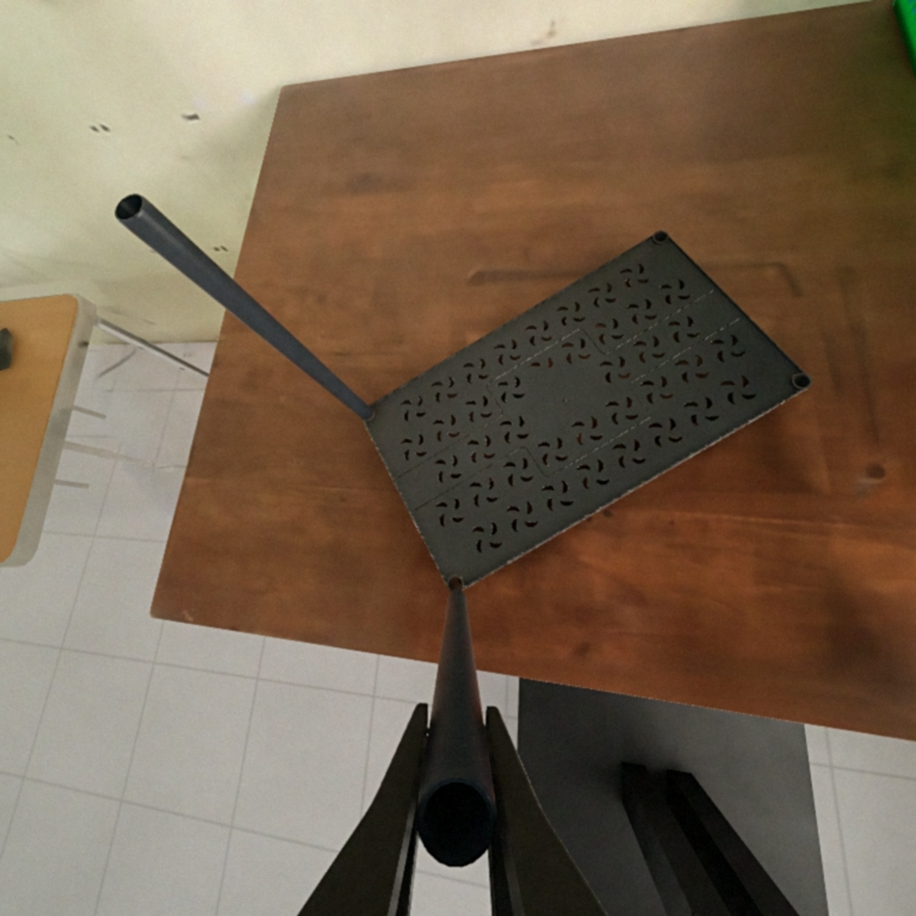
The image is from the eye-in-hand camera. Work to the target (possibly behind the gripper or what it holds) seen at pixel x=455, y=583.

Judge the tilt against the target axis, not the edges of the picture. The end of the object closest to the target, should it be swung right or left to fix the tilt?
It should be swung right.
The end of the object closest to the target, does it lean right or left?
It leans left.
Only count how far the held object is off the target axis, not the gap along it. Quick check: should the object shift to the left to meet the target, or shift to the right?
It should shift to the left.
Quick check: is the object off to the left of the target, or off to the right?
It's off to the right.
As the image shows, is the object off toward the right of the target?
Yes
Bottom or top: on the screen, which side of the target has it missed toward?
bottom
